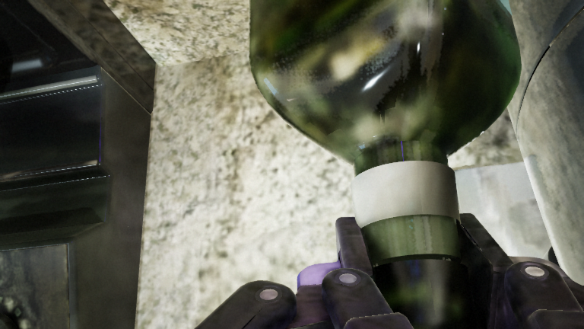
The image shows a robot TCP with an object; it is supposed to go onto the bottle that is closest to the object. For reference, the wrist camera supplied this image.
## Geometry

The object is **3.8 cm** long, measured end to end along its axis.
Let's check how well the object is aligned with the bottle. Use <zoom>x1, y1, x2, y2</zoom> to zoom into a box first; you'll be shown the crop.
<zoom>320, 159, 490, 329</zoom>
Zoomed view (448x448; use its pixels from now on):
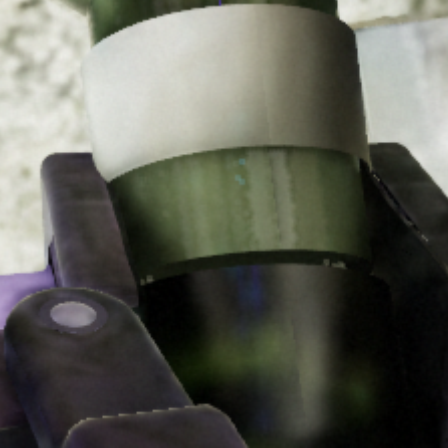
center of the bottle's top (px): [245, 280]
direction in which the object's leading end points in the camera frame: [-0.02, -0.89, 0.45]
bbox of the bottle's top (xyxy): [120, 249, 375, 306]
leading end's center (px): [245, 305]
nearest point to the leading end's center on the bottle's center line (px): [248, 304]
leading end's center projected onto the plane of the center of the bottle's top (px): [242, 281]
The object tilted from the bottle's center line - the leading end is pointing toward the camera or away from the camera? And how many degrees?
away, 4°
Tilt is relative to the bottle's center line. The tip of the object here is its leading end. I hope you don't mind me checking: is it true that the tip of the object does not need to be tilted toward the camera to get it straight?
No
